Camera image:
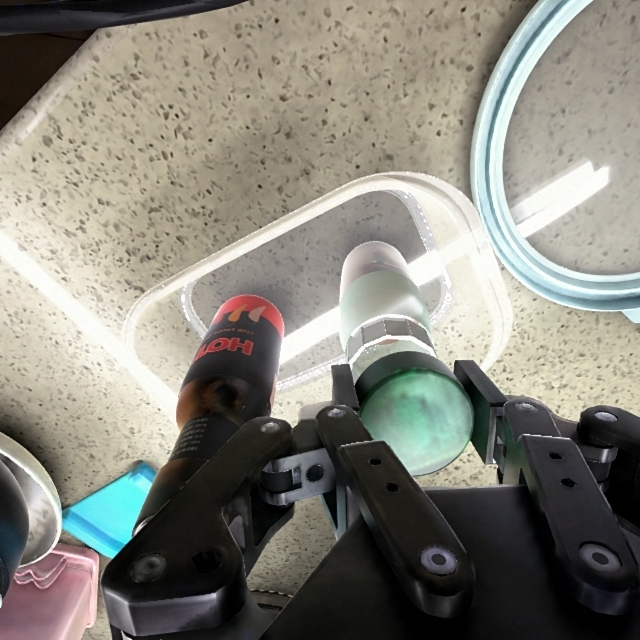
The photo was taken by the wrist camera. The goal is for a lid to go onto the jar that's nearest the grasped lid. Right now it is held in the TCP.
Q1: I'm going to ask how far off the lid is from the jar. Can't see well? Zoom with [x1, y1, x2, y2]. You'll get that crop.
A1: [310, 290, 510, 490]
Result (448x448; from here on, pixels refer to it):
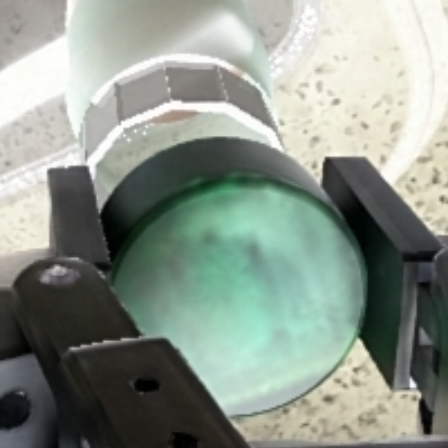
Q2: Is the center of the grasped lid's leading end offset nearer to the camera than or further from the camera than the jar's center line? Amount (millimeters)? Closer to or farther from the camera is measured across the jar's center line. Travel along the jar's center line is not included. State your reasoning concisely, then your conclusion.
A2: Leading end at (212, 252), jar at (186, 190)
Gap along the axis ≈ 8.2 mm
Pushed straight on, it lands at (206, 221)
Its miss has a component of 33.8 px further from the camera
Scale that way ≈ 4.62 px/mm
Offset = 33.8 / 4.62 = 7.3 mm
Final answer: 7.3 mm further
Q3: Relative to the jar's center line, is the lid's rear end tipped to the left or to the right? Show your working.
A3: Leading end at (212, 252)
10 mm back along its center line: (225, 282)
If it were straight, that would be at (221, 293)
The difference has a component of 5.7 px to the right
At about 6.41 px/mm, that's 5.7 / 6.41 = 0.9 mm
Its rear end leans asin(0.9 / 10) = 5° that way, so its leading end points to the left
Final answer: right
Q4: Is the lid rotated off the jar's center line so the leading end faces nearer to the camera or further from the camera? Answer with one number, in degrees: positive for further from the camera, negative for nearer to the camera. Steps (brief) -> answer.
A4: If it were straight, the lid would be seen about 41° from end-on
It's seen about 30° from end-on
Its rear end leans 41 - 30 = 11° nearer to the camera, so its leading end points further from the camera
Final answer: 11
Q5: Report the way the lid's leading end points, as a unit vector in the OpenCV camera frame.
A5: [-0.01, -0.29, 0.96]
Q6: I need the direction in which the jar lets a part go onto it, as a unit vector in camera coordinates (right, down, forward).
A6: [0.03, -0.49, 0.87]
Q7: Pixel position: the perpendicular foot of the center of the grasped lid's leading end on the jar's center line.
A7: (192, 220)
